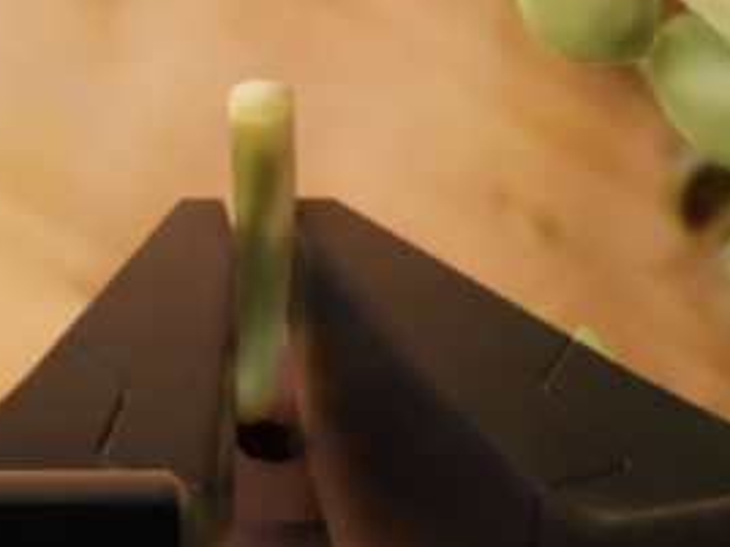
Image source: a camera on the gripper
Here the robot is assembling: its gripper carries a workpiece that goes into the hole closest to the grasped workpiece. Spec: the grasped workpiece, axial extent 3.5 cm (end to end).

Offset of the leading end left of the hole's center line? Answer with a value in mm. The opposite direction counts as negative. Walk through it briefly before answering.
Leading end at (244, 403), hole at (270, 441)
Gap along the axis ≈ 1.7 mm
Pushed straight in, it lands at (243, 418)
Its miss has a component of 29.7 px left
Scale that way ≈ 10.89 px/mm
Offset = 29.7 / 10.89 = 2.7 mm
Answer: 2.7
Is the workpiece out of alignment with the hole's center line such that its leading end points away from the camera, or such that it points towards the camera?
Away
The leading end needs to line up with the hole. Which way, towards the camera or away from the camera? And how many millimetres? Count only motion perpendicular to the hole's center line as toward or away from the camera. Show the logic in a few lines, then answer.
Leading end at (244, 403), hole at (270, 441)
Gap along the axis ≈ 1.7 mm
Pushed straight in, it lands at (243, 418)
Its miss has a component of 18.6 px away from the camera
Scale that way ≈ 6.35 px/mm
Offset = 18.6 / 6.35 = 2.9 mm
Answer: Towards, 2.9 mm
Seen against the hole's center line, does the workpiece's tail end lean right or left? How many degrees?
Left, 1°
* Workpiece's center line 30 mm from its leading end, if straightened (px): (273, 105)
